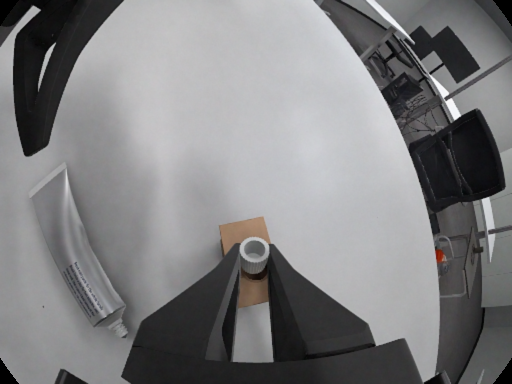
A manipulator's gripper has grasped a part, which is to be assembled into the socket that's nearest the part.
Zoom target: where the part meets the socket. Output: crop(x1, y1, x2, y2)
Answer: crop(220, 200, 320, 300)
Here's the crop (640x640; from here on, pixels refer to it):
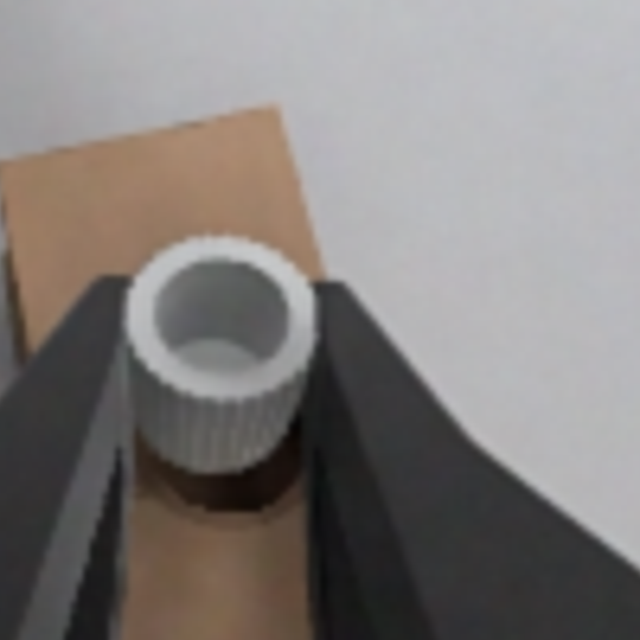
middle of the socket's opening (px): (230, 430)
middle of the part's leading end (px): (211, 406)
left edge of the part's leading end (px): (130, 404)
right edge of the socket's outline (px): (315, 430)
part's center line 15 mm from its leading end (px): (221, 322)
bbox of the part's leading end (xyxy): [131, 339, 290, 478]
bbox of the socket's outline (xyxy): [145, 349, 315, 513]
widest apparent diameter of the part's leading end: 160 px
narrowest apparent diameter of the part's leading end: 138 px
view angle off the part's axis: 27.7°
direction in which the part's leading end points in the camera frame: [-0.07, 0.73, 0.68]
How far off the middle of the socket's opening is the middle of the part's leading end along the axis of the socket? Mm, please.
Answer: Hard to tell when looking along the axis: about 0 to 13 mm. A look from the side would help.
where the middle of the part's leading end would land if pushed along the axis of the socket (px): (208, 424)
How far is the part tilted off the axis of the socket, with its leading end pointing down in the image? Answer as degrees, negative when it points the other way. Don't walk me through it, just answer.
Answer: 17.8
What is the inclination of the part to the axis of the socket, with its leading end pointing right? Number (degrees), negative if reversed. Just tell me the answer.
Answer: -2.0
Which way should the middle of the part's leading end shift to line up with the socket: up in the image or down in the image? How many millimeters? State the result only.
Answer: down, 1 mm
